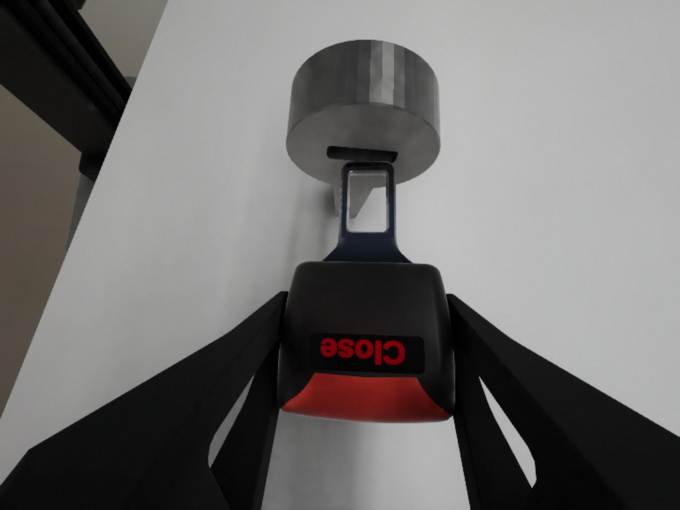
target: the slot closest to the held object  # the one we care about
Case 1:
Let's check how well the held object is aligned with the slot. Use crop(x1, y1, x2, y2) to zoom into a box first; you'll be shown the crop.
crop(210, 100, 510, 400)
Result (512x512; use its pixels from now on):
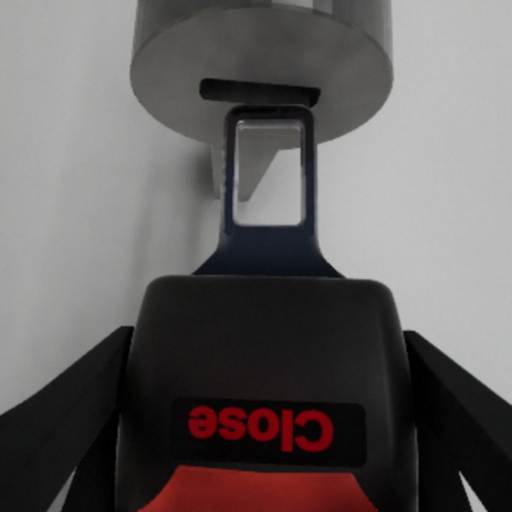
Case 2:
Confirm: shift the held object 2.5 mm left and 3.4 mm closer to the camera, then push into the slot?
No. Swing the held object's back end 3° farther from the camera, pivoting on its leading end. Twist it 8° clockwise, as seen from its back end. Then make that move, and push it straight in.
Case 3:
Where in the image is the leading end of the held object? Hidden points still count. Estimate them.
x=270, y=106
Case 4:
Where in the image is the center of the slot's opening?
x=259, y=94
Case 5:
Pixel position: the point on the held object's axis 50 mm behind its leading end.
x=266, y=333
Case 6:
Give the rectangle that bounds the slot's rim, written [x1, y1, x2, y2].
[199, 78, 320, 108]
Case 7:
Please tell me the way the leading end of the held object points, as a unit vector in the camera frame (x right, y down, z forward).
[0.04, -0.95, 0.31]
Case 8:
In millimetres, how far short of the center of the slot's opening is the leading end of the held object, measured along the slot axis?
0.9 mm
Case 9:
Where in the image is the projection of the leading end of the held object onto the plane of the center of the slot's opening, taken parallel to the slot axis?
x=270, y=102
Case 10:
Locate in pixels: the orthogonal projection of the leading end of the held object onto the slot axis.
x=259, y=97
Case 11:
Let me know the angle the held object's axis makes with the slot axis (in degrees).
3°
